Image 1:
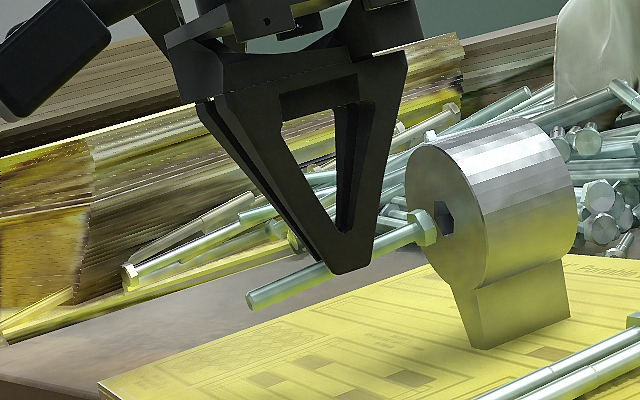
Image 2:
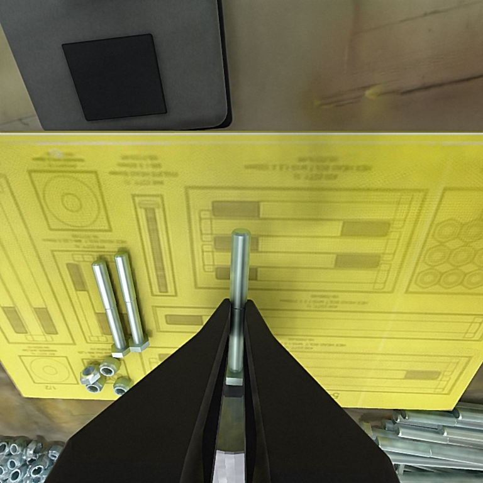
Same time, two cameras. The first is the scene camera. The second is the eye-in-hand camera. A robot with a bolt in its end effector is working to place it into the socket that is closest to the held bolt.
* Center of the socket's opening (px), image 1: (443, 218)
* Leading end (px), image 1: (428, 224)
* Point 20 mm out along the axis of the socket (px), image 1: (398, 234)
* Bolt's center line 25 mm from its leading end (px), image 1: (370, 249)
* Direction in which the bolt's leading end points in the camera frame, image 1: [0.88, -0.37, 0.30]
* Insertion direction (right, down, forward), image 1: [0.89, -0.29, 0.37]
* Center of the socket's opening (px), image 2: (234, 383)
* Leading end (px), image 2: (234, 374)
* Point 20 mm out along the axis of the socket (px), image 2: (232, 356)
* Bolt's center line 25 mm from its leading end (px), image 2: (236, 334)
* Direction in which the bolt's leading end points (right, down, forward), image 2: [-0.04, 0.93, 0.37]
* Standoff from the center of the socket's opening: 6.6 mm
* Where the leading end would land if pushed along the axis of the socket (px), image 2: (235, 382)
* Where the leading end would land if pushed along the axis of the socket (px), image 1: (443, 219)

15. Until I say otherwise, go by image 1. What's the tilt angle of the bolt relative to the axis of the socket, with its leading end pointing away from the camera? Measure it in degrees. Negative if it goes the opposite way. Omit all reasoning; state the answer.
-4

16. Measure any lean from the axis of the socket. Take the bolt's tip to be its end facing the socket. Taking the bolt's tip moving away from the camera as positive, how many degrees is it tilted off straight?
-4°

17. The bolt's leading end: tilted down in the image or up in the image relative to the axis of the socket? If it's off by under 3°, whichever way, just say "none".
Up

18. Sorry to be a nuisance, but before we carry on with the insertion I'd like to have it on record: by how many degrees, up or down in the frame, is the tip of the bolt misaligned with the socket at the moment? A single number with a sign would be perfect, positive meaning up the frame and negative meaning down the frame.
+4°

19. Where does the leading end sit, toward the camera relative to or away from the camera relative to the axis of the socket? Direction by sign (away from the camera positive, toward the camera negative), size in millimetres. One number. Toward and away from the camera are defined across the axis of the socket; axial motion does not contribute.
0.6

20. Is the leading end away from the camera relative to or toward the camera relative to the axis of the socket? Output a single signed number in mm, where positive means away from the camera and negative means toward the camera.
0.6

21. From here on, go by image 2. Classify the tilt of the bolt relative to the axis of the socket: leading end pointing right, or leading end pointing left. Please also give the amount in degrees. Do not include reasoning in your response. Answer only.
Left, 3°

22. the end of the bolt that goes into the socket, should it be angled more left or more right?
right
